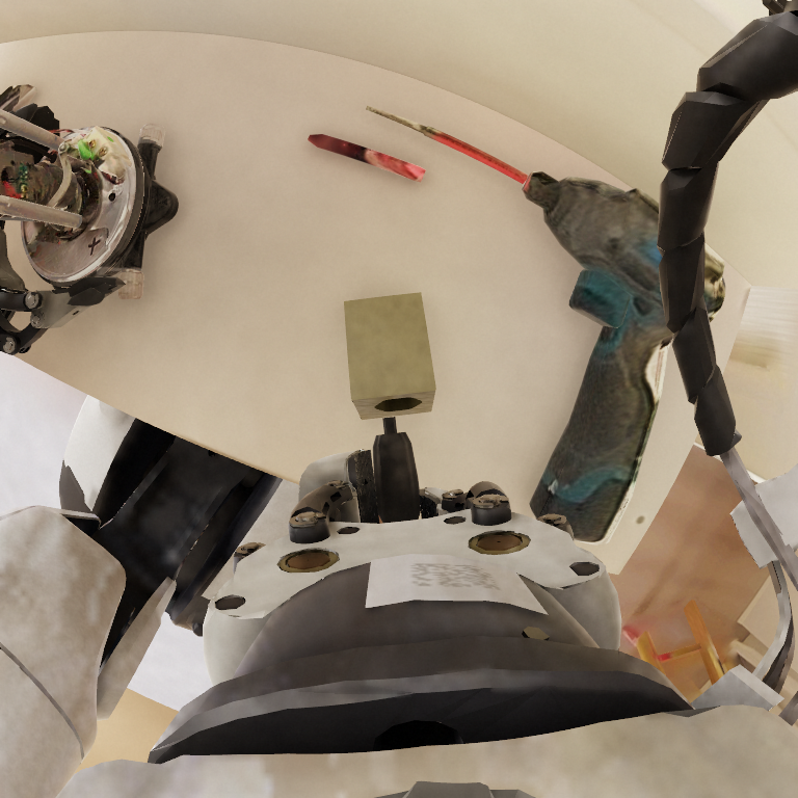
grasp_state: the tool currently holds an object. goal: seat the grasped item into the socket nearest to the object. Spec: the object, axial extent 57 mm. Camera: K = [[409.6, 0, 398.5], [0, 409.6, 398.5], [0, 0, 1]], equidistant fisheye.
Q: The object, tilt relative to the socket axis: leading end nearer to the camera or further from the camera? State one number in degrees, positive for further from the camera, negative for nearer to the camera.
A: -12
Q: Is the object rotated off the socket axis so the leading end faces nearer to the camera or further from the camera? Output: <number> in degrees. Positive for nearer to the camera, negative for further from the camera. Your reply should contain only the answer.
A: 12
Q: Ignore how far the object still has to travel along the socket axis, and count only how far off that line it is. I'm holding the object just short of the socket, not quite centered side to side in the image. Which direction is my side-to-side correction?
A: Rightward.
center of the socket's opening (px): (398, 404)
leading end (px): (388, 417)
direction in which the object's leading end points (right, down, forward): [-0.11, -0.99, 0.08]
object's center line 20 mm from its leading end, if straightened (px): (394, 463)
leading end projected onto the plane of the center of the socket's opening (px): (387, 405)
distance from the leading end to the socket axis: 4.9 mm
